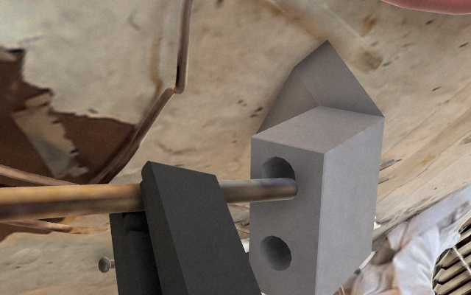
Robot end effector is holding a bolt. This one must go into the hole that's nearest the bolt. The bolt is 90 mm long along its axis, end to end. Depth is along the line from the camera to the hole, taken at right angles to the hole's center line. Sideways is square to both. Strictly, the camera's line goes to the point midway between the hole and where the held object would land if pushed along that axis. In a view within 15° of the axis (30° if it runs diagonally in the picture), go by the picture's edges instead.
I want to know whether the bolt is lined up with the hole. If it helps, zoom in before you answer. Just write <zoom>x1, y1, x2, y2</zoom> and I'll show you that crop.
<zoom>200, 120, 350, 270</zoom>
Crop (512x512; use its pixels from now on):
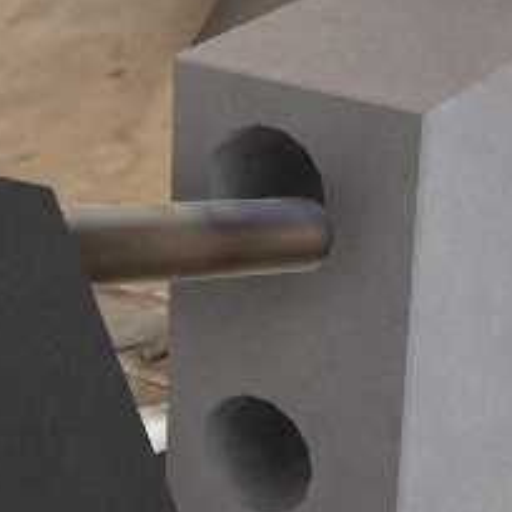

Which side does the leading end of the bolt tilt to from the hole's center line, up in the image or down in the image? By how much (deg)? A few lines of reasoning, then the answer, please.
Leading end at [312, 233]
20 mm back along its center line: [134, 243]
If it were straight, that would be at [169, 326]
The difference has a component of 88.7 px up in the image
At about 14.47 px/mm, that's 88.7 / 14.47 = 6.1 mm
Its rear end leans asin(6.1 / 20) = 18° that way, so its leading end points down in the image
=> down, 18°

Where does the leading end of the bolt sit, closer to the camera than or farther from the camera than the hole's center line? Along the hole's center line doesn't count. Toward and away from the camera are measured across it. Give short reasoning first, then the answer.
Leading end at [312, 233], hole at [266, 190]
Gap along the axis ≈ 1.3 mm
Pushed straight in, it lands at [321, 228]
Its miss has a component of 27.1 px closer to the camera
Scale that way ≈ 10.24 px/mm
Offset = 27.1 / 10.24 = 2.6 mm
=> closer
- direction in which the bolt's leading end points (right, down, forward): [0.70, 0.02, 0.72]
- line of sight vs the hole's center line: 37°
